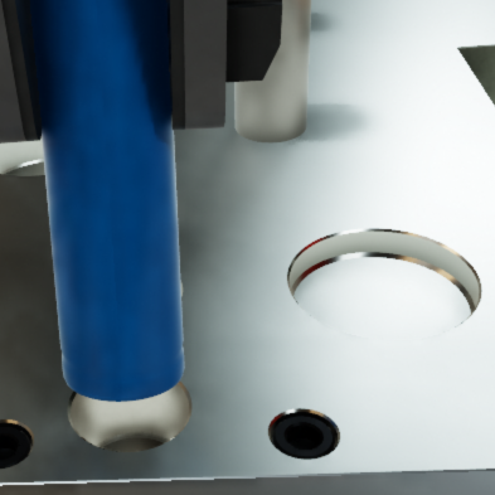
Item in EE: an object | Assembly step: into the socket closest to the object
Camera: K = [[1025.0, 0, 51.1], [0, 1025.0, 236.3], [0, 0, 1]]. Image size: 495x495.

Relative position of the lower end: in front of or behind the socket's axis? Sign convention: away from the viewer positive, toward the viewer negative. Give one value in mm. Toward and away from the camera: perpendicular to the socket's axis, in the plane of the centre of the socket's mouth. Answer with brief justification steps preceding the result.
Lower end at (123, 374), socket at (129, 406)
Gap along the axis ≈ 8.5 mm
Pushed straight in, it lands at (127, 415)
Its miss has a component of 8.9 px toward the viewer
Scale that way ≈ 4.54 px/mm
Offset = 8.9 / 4.54 = 2.0 mm
So: -2.0
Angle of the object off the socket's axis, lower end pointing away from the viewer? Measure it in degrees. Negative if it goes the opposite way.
-15
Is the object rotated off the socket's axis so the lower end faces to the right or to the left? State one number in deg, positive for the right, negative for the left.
-2
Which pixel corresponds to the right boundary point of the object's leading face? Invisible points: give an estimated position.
(184, 370)
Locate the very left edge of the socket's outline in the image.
(69, 411)
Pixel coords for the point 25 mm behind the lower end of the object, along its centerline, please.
(113, 216)
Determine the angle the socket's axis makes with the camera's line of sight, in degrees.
46°
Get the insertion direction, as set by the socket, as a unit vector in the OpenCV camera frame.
[0.11, 0.82, 0.56]
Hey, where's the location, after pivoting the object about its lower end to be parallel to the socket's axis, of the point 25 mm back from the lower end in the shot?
(110, 237)
